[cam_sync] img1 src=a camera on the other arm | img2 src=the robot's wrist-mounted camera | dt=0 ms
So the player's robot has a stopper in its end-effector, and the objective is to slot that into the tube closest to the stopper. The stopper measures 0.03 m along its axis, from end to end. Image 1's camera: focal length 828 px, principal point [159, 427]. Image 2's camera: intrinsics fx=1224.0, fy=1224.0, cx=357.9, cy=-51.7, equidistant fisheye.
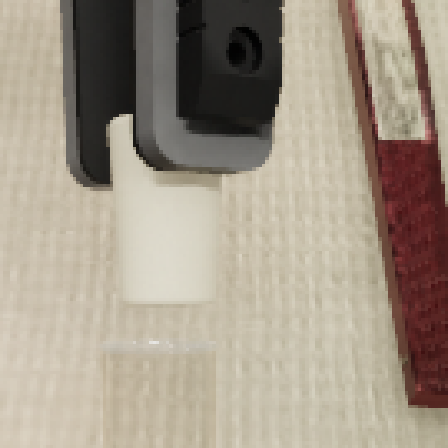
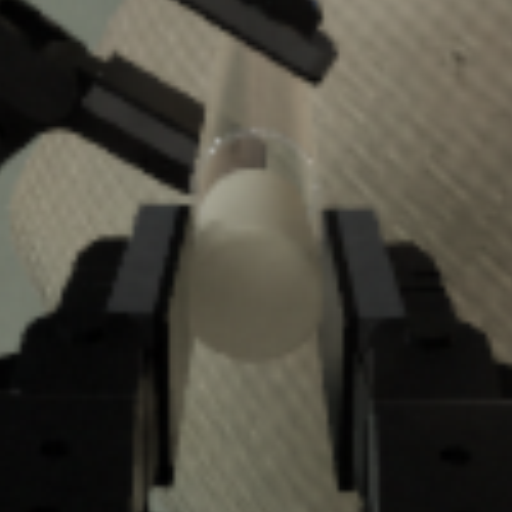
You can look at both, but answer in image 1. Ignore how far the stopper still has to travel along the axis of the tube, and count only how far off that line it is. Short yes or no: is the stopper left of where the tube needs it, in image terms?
No
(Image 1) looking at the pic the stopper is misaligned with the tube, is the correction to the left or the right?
to the left
